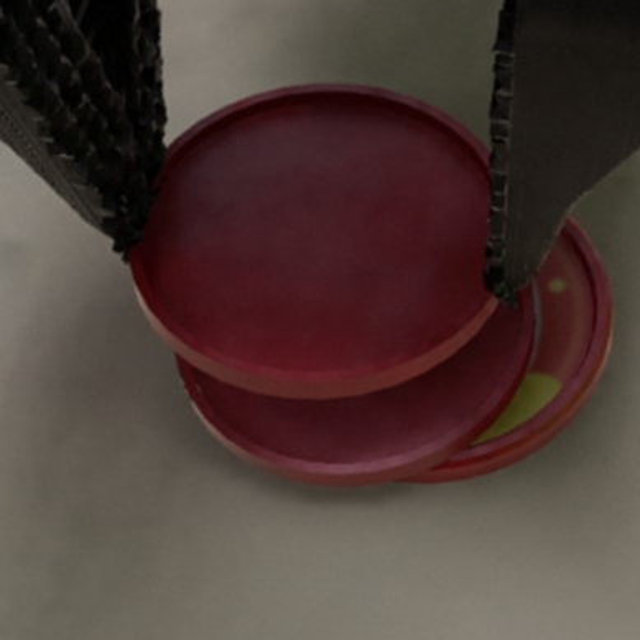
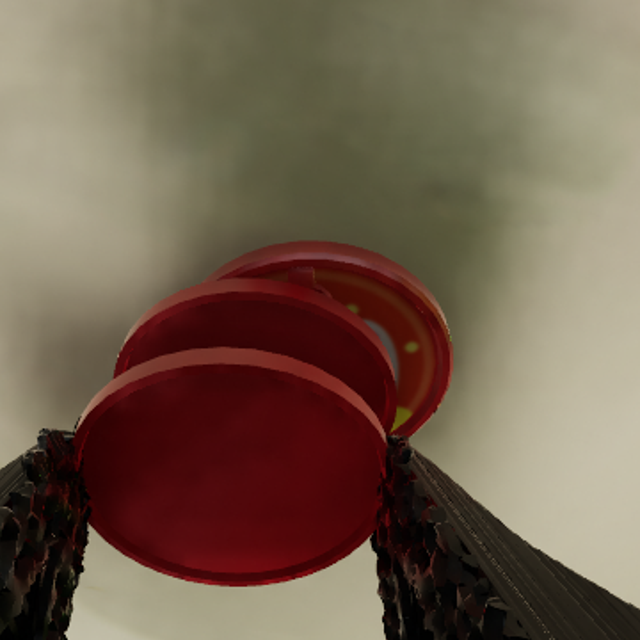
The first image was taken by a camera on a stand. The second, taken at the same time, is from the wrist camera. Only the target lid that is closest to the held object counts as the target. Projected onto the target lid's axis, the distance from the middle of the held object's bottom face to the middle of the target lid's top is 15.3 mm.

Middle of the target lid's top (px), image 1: (350,313)
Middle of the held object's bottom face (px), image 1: (320,245)
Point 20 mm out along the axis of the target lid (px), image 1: (332,227)
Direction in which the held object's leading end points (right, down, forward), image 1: [0.09, 0.54, 0.84]
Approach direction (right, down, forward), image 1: [0.18, 0.47, 0.86]
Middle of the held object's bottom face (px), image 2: (230,474)
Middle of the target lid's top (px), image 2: (253,409)
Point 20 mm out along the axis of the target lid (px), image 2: (241,500)
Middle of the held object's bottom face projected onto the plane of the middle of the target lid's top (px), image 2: (240,407)
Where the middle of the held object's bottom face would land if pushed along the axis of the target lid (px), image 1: (335,310)

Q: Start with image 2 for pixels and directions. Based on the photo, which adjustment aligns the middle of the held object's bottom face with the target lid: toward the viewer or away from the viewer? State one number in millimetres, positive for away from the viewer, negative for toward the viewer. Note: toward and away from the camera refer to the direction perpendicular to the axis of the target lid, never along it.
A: 0

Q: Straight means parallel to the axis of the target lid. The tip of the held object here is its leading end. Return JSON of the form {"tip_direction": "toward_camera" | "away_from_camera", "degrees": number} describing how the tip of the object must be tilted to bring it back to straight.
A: {"tip_direction": "toward_camera", "degrees": 5}

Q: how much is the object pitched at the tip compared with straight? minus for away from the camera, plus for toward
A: -5°

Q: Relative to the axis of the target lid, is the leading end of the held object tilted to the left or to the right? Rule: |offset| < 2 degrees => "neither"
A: Left

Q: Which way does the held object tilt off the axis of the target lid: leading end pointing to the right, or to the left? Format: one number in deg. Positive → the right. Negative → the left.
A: -3
